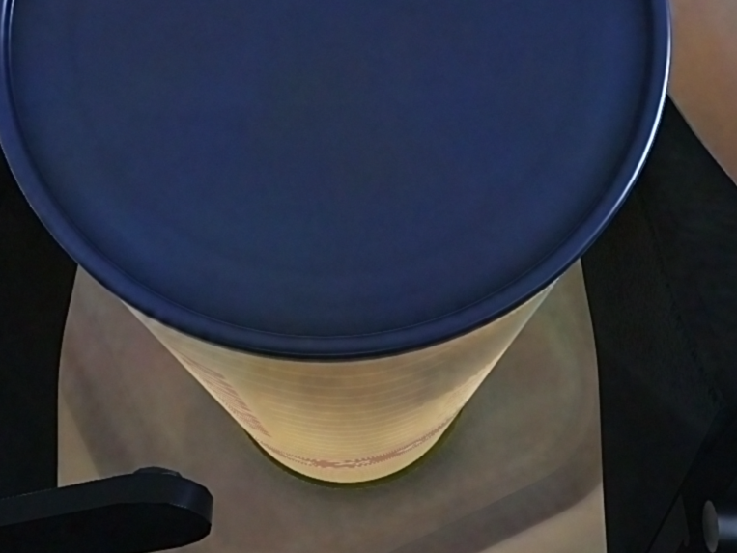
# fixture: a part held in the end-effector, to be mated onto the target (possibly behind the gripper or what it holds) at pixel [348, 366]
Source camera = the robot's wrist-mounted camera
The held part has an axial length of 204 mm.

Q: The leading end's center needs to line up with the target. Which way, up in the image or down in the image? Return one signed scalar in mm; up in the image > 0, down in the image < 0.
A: 0.2
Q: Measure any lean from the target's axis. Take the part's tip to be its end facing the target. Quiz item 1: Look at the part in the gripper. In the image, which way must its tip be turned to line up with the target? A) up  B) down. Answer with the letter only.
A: A
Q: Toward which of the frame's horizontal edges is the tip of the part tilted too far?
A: Toward the bottom edge
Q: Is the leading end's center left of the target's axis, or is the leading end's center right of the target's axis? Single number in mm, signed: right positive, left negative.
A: -0.3
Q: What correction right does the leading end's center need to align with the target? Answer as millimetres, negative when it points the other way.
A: 0.3
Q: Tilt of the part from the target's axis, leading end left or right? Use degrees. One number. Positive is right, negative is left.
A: -1
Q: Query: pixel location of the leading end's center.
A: (346, 363)
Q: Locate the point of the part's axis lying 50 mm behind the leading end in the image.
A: (344, 329)
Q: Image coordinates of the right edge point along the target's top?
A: (471, 365)
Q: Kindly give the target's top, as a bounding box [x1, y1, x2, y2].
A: [227, 248, 469, 488]
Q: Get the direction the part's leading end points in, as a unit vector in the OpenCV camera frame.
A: [0.02, 0.23, 0.97]
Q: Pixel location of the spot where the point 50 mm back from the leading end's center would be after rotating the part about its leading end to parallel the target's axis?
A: (341, 338)
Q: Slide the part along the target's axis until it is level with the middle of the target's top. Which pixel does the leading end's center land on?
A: (347, 366)
